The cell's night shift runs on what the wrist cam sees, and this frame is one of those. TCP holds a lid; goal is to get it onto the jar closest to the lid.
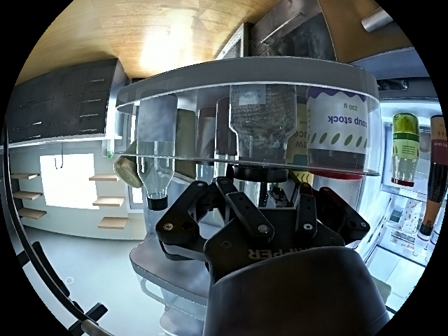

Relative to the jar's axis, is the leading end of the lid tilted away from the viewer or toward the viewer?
away
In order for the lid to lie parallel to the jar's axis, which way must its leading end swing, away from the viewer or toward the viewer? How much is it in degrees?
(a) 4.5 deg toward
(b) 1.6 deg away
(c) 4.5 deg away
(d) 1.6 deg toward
a
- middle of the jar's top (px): (260,165)
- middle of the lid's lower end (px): (260,167)
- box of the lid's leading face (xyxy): [232, 165, 288, 169]
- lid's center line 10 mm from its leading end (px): (259,176)
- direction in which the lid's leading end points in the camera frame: [0.06, -1.00, -0.06]
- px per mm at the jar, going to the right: 1.0
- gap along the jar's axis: 2.3 mm
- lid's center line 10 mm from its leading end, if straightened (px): (259,176)
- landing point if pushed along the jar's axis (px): (260,165)
